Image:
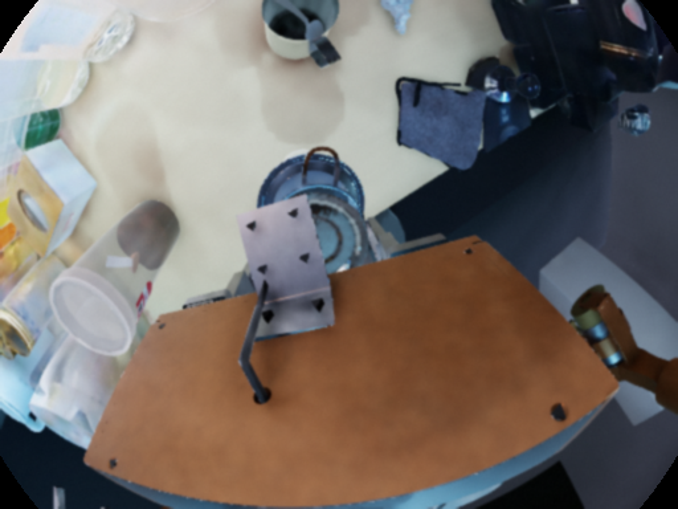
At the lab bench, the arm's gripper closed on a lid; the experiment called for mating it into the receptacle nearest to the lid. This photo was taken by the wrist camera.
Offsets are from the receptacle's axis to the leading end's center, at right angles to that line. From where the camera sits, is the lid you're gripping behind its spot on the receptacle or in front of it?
Behind
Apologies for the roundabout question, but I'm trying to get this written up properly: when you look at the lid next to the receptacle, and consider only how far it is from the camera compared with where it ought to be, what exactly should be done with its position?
Move it closer to the camera
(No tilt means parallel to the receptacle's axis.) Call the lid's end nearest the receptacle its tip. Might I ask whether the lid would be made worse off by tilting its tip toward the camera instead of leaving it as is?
No
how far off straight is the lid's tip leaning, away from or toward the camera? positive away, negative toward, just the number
+4°
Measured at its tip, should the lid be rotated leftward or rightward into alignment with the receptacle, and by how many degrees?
Leftward, 6°
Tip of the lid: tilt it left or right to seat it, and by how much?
Left by 6°
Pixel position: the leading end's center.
(314, 240)
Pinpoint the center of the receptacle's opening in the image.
(317, 230)
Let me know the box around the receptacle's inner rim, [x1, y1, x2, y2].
[272, 187, 361, 268]
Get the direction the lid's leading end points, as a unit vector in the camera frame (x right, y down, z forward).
[-0.07, -0.49, 0.87]
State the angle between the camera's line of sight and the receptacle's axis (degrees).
28
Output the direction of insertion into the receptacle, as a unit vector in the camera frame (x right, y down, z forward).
[-0.18, -0.52, 0.83]
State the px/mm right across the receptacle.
1.4
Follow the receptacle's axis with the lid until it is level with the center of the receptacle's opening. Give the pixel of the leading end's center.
(313, 235)
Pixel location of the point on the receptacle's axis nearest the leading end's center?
(319, 235)
